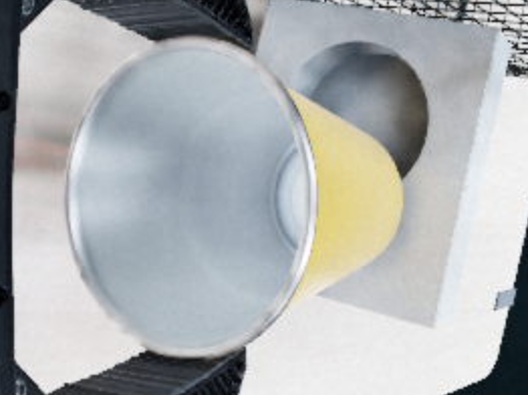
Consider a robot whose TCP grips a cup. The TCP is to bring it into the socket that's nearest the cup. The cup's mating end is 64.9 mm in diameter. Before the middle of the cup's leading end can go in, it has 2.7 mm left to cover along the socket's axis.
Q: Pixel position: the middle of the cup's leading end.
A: (335, 198)

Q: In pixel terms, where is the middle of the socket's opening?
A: (350, 120)

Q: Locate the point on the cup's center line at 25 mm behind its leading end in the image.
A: (309, 198)

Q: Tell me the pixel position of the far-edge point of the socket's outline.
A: (280, 110)

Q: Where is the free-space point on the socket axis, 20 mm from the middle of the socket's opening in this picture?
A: (331, 114)

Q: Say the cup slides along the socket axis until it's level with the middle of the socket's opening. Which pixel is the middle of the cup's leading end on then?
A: (338, 198)

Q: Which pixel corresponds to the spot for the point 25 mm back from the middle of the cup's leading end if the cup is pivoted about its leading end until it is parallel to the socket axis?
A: (310, 198)

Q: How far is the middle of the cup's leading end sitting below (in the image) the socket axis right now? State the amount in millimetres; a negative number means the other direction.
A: +33.7

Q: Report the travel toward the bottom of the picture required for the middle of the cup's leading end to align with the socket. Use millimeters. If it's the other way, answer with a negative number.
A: -33.7

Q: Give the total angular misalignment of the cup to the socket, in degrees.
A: 0
